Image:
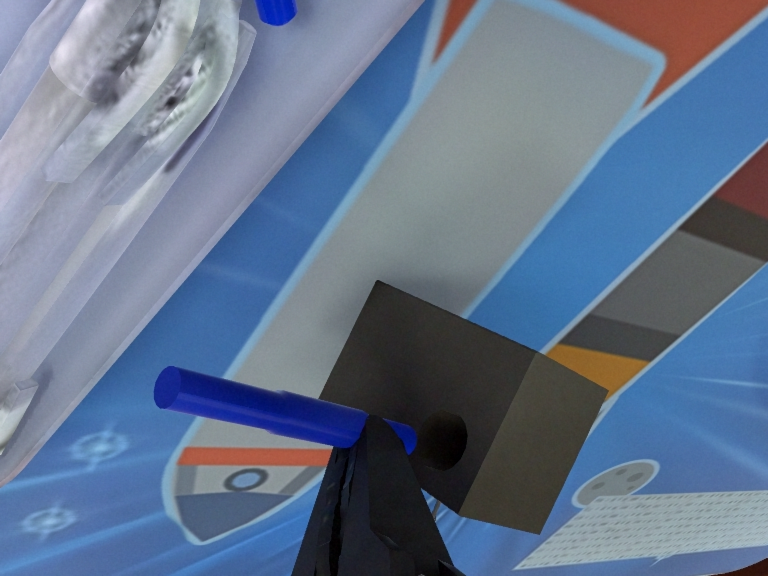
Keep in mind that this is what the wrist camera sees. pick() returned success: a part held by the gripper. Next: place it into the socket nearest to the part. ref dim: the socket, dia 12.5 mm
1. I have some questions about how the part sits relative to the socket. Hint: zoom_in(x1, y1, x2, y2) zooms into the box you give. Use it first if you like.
zoom_in(270, 336, 510, 576)
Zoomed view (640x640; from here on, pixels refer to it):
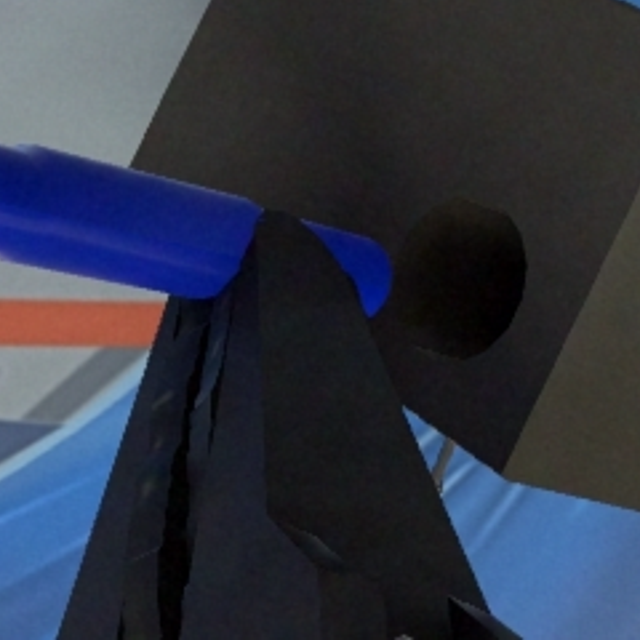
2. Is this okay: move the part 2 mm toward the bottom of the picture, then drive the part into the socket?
No. That move goes the wrong way. Swing the part's back end 3° toward the top of the picture and 3° to the far side, pivoting on its leading end. Move the part 2 mm toward the top of the picture. Then slide it straight in.
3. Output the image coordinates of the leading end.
[367, 281]
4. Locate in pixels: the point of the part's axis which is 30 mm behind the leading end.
[74, 215]
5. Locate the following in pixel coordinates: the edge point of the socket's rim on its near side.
[522, 298]
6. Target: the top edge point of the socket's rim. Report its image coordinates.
[482, 197]
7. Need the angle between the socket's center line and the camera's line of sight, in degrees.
38°
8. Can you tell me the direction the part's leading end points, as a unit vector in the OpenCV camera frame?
[0.63, 0.28, 0.73]
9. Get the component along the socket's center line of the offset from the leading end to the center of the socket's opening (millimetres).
10 mm
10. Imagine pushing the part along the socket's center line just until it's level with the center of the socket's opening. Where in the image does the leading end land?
[452, 308]
